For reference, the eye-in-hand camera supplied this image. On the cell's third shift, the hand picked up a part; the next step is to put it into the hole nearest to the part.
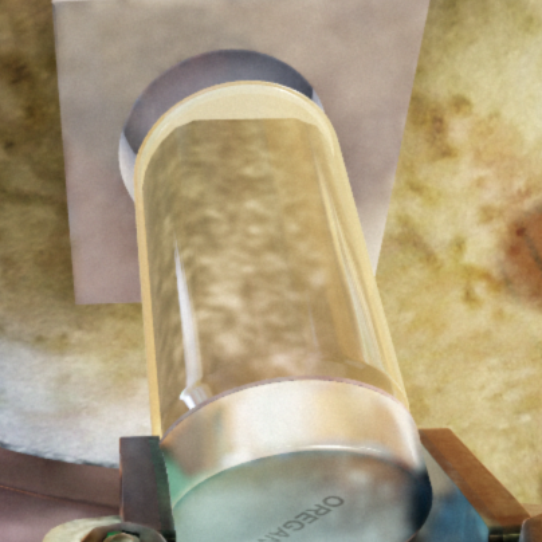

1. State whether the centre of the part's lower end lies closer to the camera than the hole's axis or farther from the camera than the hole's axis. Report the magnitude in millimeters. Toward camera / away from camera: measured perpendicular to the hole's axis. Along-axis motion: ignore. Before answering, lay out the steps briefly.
Leading end at (233, 164), hole at (222, 152)
Gap along the axis ≈ 7.0 mm
Pushed straight in, it lands at (231, 148)
Its miss has a component of 1.9 px closer to the camera
Scale that way ≈ 4.05 px/mm
Offset = 1.9 / 4.05 = 0.5 mm
Answer: 0.5 mm closer
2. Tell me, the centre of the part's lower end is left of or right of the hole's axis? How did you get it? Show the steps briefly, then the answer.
Leading end at (233, 164), hole at (222, 152)
Gap along the axis ≈ 7.0 mm
Pushed straight in, it lands at (231, 148)
Its miss has a component of 9.3 px right
Scale that way ≈ 4.57 px/mm
Offset = 9.3 / 4.57 = 2.0 mm
Answer: right
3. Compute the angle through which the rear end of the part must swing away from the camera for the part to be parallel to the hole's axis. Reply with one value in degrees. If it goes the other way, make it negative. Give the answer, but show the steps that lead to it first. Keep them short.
If it were straight, the part would be seen about 30° from end-on
It's seen about 39° from end-on
Its rear end leans 39 - 30 = 9° farther from the camera, so its leading end points closer to the camera
Answer: -9
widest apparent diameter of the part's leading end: 201 px
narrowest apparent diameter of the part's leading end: 157 px
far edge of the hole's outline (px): (235, 237)
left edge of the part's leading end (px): (137, 185)
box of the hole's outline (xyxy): [119, 49, 327, 239]
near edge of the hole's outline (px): (206, 52)
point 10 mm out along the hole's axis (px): (225, 175)
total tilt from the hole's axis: 9°
